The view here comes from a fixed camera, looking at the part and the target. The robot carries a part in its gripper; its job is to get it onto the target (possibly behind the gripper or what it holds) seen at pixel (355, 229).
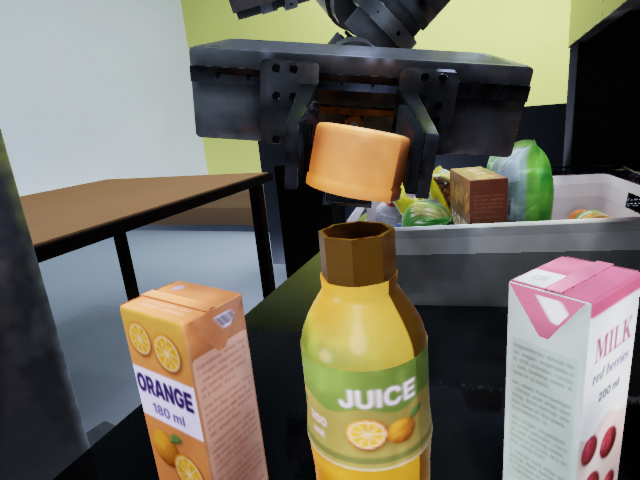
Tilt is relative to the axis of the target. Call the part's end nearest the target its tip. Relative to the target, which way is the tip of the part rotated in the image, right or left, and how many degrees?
Left, 14 degrees

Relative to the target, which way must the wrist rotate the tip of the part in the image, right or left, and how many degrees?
Right, 14 degrees

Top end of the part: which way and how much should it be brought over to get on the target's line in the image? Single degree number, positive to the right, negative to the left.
-14°
